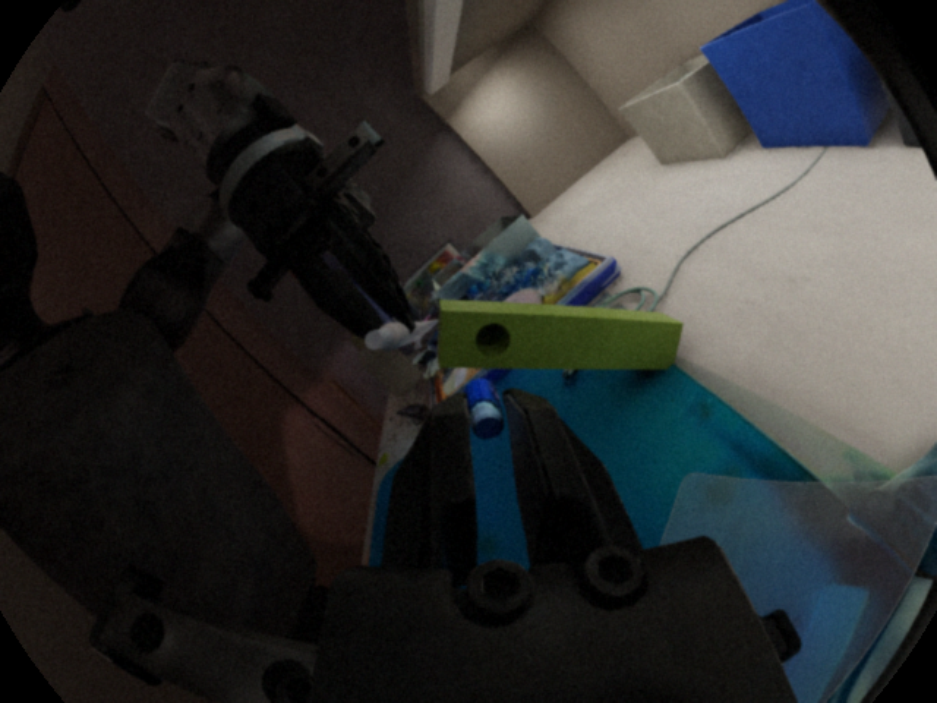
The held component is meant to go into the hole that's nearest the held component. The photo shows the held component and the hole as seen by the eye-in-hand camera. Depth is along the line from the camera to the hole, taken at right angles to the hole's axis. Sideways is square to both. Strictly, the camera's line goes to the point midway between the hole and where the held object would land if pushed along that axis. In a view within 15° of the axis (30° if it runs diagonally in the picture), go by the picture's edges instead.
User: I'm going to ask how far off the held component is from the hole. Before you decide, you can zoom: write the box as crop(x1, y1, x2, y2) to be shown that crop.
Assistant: crop(390, 290, 550, 450)
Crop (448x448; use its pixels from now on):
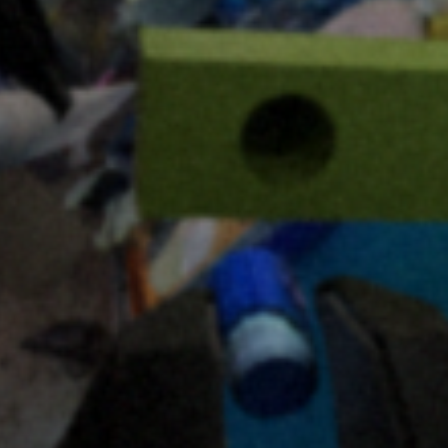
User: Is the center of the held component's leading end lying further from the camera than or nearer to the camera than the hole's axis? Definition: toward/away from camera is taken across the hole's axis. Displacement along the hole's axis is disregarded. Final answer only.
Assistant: Further
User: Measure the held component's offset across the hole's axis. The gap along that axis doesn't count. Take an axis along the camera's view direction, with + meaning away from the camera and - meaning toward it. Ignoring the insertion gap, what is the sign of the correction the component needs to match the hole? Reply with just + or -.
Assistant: -
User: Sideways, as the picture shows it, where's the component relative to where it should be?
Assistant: Too far left
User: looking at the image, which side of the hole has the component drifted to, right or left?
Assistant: left
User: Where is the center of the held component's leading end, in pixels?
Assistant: (251, 288)
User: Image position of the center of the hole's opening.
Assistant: (288, 141)
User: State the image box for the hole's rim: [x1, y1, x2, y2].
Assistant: [239, 93, 336, 186]
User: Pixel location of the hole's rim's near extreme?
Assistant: (270, 97)
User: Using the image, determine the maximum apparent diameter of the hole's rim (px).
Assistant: 98 px
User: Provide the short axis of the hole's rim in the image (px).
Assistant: 91 px
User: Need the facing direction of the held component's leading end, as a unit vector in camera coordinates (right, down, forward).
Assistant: [-0.10, -0.41, 0.91]
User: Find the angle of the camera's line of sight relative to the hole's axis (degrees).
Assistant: 21.3°
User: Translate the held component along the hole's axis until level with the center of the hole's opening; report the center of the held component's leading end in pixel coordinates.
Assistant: (231, 222)
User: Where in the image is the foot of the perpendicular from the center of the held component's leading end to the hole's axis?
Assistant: (318, 196)
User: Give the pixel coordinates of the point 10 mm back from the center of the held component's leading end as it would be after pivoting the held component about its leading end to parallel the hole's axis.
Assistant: (265, 331)
